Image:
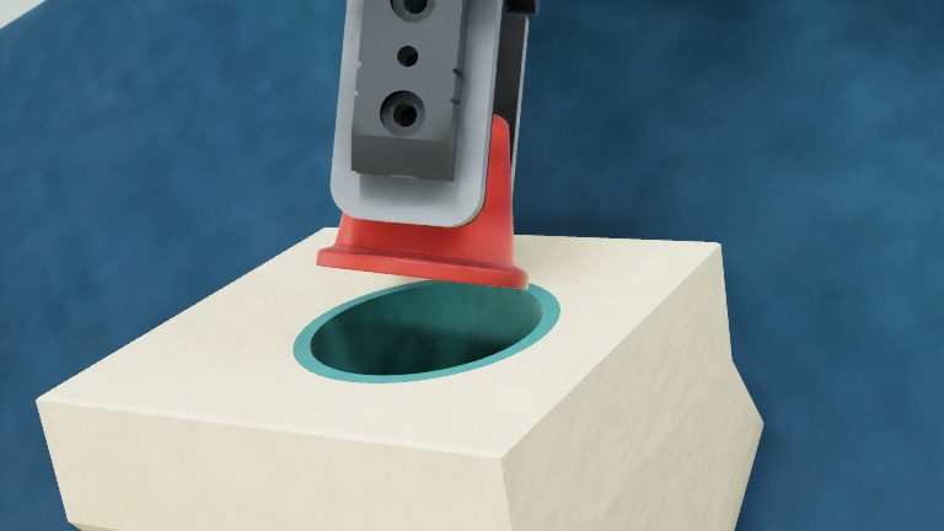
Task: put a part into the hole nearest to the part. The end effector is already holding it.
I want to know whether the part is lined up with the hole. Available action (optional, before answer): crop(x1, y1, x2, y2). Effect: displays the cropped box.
crop(250, 120, 660, 530)
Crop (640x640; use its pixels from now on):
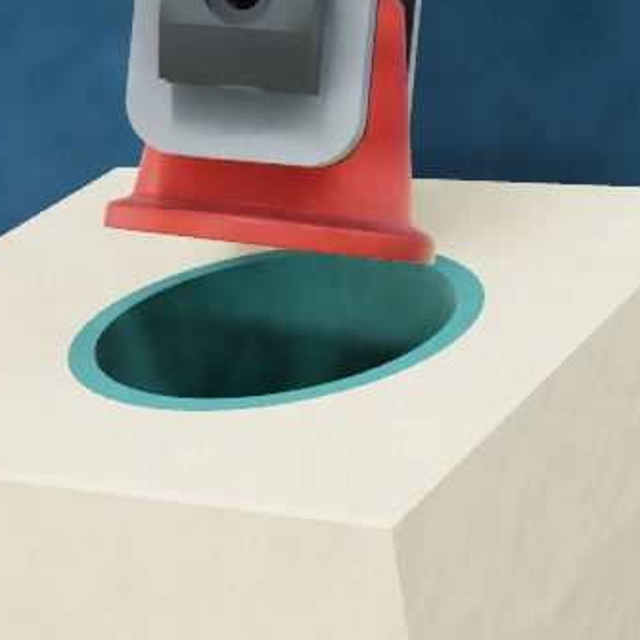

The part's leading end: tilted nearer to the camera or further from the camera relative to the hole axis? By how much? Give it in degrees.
19° nearer

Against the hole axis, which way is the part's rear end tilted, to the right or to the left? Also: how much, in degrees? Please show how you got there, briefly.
Leading end at (269, 245)
10 mm back along its center line: (280, 147)
If it were straight, that would be at (253, 152)
The difference has a component of 27.4 px to the right
At about 9.94 px/mm, that's 27.4 / 9.94 = 2.8 mm
Its rear end leans asin(2.8 / 10) = 16° that way, so its leading end points to the left
So: 16° right

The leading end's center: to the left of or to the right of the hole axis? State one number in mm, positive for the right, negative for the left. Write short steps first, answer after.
Leading end at (269, 245), hole at (275, 320)
Gap along the axis ≈ 8.2 mm
Pushed straight in, it lands at (281, 320)
Its miss has a component of 5.8 px to the right
Scale that way ≈ 9.76 px/mm
Offset = 5.8 / 9.76 = 0.6 mm
So: 0.6
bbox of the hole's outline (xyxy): [94, 253, 456, 398]
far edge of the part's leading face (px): (254, 243)
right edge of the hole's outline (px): (456, 290)
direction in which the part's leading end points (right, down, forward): [-0.11, 0.99, -0.01]
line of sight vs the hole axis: 69°
